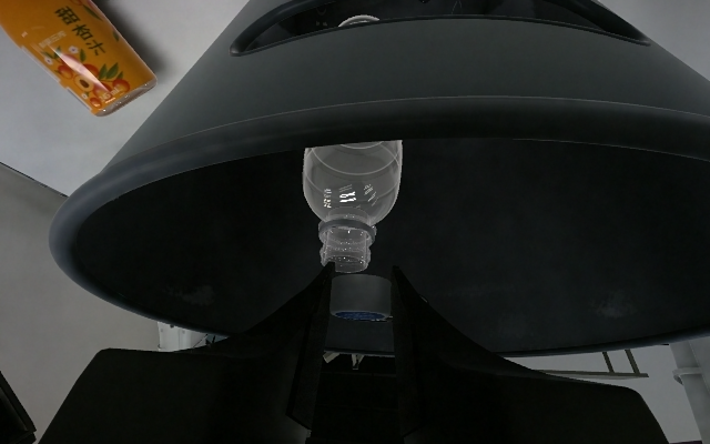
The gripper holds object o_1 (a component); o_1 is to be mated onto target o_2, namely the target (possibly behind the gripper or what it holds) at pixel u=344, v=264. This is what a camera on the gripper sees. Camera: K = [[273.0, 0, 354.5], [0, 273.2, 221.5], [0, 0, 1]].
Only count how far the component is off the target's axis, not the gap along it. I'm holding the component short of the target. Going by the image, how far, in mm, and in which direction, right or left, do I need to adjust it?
9.3 mm, left
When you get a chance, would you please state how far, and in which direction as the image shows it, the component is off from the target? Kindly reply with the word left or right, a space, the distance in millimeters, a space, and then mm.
right 9.3 mm
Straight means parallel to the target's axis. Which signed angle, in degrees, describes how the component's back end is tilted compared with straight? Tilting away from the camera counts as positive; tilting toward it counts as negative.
+3.9°
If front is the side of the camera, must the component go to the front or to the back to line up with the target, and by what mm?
To the front, 2.7 mm.
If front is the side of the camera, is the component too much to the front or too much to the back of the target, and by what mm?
Too much to the back, 2.7 mm.
